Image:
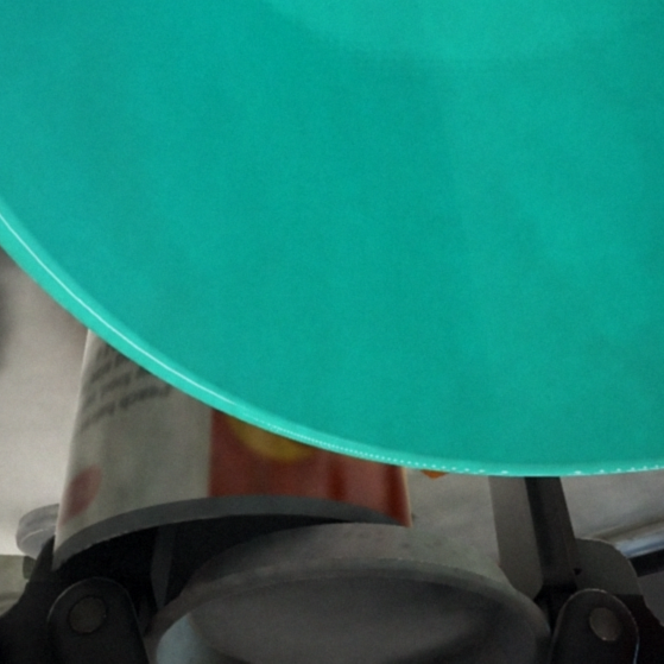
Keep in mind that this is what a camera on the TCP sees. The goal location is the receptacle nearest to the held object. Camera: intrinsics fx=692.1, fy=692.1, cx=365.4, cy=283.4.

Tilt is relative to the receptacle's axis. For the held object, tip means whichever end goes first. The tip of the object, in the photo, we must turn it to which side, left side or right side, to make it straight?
left
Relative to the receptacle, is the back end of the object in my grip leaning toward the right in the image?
No
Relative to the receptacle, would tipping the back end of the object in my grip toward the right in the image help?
Yes
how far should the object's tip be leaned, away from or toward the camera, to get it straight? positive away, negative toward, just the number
-8.9°
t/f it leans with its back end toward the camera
true
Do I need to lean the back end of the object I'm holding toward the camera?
No.
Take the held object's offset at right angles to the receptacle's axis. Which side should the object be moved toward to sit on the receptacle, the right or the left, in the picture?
left
